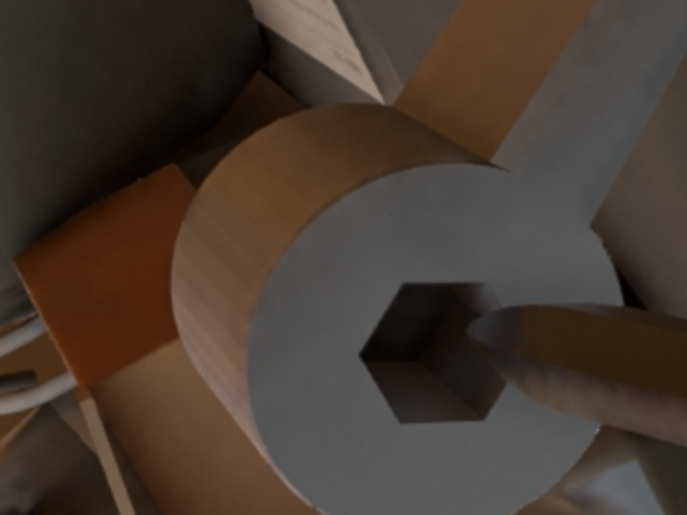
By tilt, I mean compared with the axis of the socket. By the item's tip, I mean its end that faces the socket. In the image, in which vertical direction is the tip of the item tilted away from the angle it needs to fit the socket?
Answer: Down
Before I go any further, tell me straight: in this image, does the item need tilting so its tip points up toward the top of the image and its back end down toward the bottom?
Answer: Yes
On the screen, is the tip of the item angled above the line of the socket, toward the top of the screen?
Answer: No
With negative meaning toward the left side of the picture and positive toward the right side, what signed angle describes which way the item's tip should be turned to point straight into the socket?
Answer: +3°
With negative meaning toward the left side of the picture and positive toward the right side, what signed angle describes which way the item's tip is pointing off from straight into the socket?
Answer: -3°
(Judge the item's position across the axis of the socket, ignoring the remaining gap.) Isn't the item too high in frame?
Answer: Yes
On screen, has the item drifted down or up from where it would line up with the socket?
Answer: Up
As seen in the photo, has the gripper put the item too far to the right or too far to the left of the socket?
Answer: It has put it too far to the left.
